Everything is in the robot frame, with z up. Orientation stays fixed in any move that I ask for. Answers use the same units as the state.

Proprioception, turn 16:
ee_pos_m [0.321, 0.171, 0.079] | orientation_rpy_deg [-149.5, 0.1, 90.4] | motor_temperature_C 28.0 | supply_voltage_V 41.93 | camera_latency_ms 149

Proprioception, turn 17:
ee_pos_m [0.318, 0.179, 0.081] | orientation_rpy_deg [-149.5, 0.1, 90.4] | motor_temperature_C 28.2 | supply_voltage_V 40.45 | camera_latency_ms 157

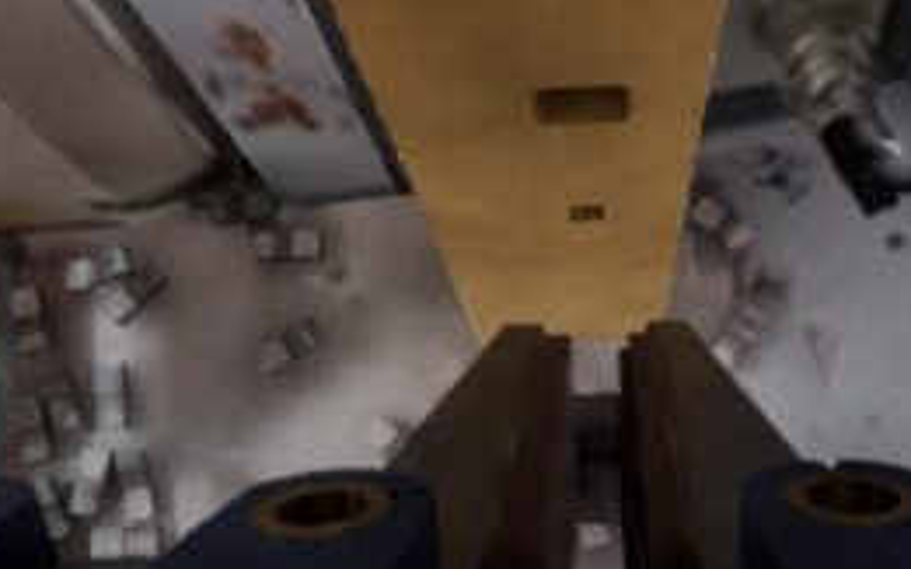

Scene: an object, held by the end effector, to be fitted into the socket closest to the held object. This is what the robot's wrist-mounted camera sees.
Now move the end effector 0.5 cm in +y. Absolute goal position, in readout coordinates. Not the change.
[0.318, 0.184, 0.081]
